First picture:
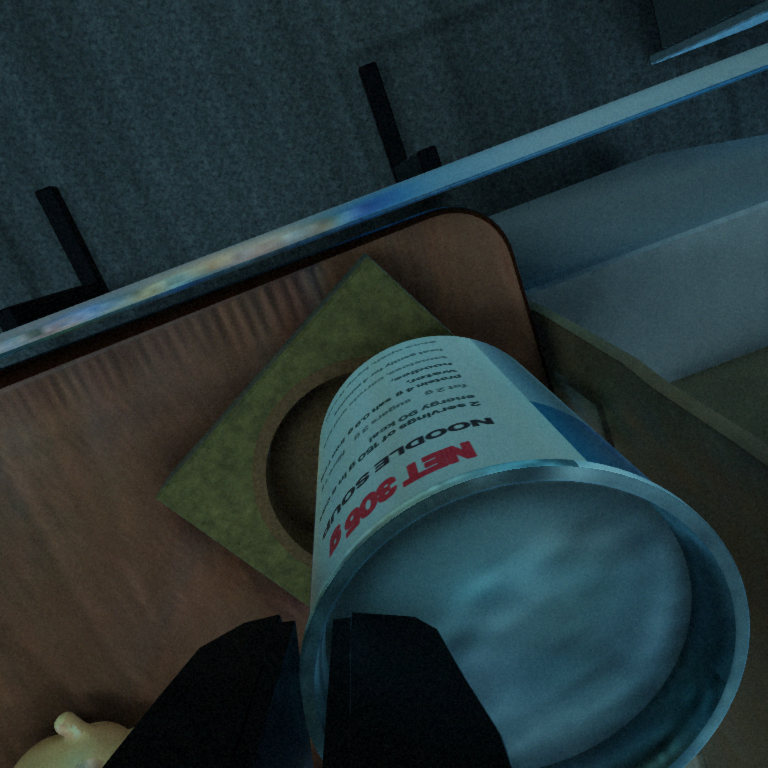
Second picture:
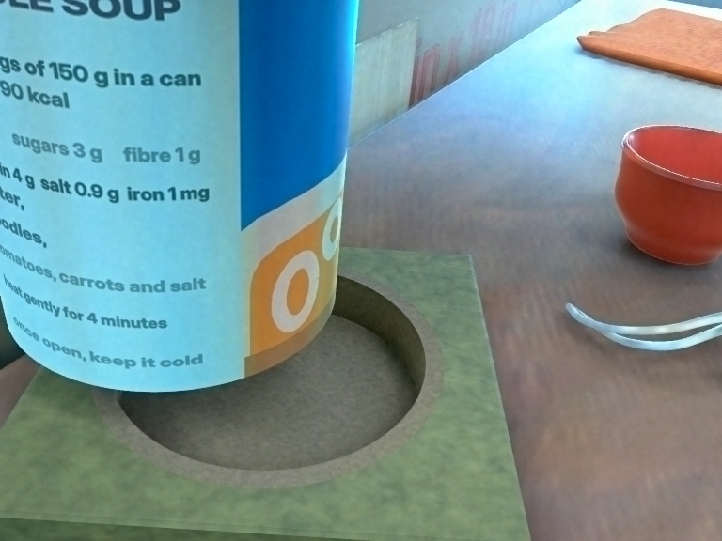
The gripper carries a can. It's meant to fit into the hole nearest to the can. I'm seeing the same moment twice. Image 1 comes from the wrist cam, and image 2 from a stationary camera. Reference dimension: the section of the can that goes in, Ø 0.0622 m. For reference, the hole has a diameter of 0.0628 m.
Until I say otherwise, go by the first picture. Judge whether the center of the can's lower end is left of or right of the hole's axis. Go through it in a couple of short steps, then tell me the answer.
Leading end at (437, 450), hole at (377, 475)
Gap along the axis ≈ 11.9 mm
Pushed straight in, it lands at (430, 434)
Its miss has a component of 62.7 px right
Scale that way ≈ 3.52 px/mm
Offset = 62.7 / 3.52 = 17.8 mm
=> Right
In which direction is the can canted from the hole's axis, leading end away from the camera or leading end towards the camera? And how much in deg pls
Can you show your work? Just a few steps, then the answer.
If it were straight, the can would be seen about 24° from end-on
It's seen about 25° from end-on
Its tail end leans 25 - 24 = 1° away from the camera, so its leading end points towards the camera
=> 1° towards
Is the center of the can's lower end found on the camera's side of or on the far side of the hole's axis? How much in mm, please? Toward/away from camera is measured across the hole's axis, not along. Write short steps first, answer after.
The first picture: leading end at (437, 450), hole at (377, 475)
The second picture: leading end at (179, 286), hole at (272, 349)
Let g be the gap along the axis, d the offset away from the first picture's camera, and s the offset to the right in the first picture
s ≈ 17.8 mm
In the first picture it looks -3.6 mm out along the axis: 0.42 g + 0.9 d - 0.11 s = -3.6
In the second picture it looks 12.8 mm out along the axis: 0.77 g + 0.49 d + 0.41 s = 12.8
Solving: g = 11.8 mm, d = -7.3 mm
=> 7.3 mm to the camera's side
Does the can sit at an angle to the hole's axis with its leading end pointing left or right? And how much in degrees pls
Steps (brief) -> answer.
Leading end at (437, 450)
50 mm back along its center line: (481, 559)
If it were straight, that would be at (482, 553)
The difference has a component of 2.3 px left
At about 5.42 px/mm, that's 2.3 / 5.42 = 0.4 mm
Its tail end leans asin(0.4 / 50) = 0° that way
=> 0°
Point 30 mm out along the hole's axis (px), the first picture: (386, 528)
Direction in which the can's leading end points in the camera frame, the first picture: [-0.08, -0.29, 0.95]
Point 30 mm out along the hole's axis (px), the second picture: (272, 221)
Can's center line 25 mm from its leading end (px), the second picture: (171, 170)
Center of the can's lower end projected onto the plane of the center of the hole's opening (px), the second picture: (183, 333)
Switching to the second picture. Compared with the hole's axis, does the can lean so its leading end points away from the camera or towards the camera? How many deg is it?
0°
